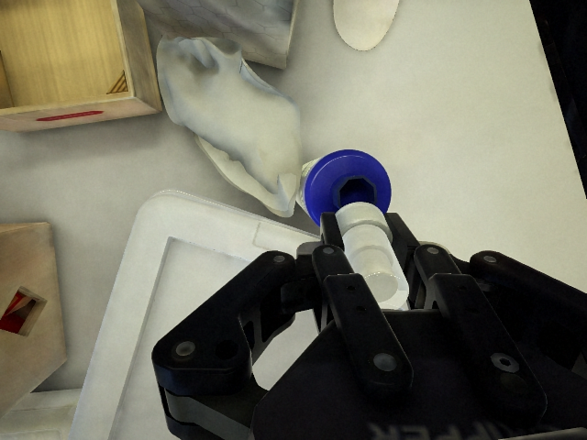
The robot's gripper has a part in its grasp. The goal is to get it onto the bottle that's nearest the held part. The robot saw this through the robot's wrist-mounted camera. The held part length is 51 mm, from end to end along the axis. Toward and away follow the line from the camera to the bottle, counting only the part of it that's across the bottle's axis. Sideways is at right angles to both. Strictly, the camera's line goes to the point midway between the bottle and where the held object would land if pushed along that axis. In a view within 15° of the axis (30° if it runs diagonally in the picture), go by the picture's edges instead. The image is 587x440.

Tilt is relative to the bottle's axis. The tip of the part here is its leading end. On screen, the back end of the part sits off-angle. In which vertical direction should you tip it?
Up
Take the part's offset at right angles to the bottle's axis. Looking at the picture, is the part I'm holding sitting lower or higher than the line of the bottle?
lower
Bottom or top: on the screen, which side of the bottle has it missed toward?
bottom
